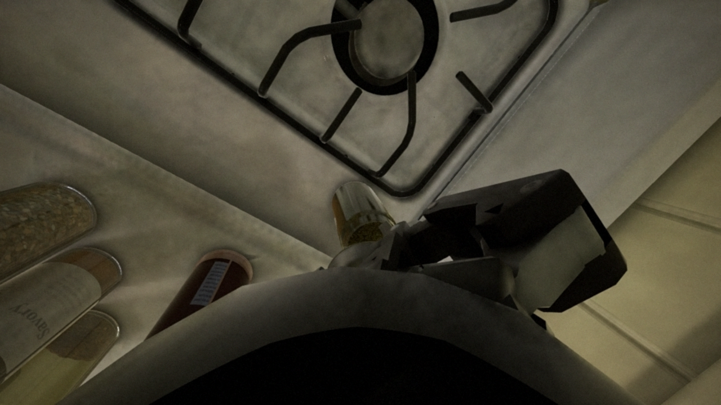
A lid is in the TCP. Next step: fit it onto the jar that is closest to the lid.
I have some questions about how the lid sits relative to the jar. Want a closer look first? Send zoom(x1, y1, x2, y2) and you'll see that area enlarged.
zoom(280, 200, 460, 380)
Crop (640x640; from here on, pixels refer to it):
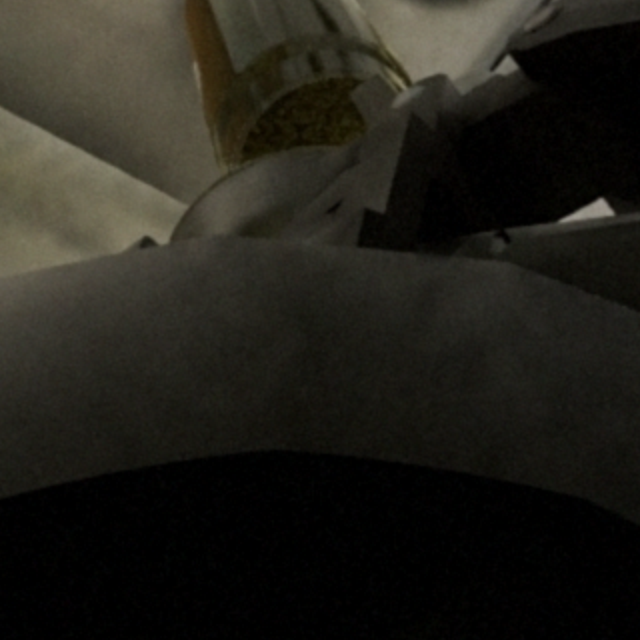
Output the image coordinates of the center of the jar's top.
(332, 162)
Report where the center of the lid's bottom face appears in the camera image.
(303, 265)
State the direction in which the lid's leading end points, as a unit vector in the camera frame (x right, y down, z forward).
[-0.18, -0.37, 0.91]
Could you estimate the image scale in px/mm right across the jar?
5.1
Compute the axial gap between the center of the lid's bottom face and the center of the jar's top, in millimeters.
30.8
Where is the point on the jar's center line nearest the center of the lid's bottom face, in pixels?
(375, 259)
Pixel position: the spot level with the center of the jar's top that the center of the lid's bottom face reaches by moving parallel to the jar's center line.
(272, 166)
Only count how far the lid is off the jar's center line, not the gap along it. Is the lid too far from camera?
No
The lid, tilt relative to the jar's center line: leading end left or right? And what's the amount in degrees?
0 degrees
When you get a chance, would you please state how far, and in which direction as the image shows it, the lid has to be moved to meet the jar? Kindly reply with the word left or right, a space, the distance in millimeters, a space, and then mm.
right 11.4 mm
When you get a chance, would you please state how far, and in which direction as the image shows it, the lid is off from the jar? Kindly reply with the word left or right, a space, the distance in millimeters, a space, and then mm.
left 11.4 mm
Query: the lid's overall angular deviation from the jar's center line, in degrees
1
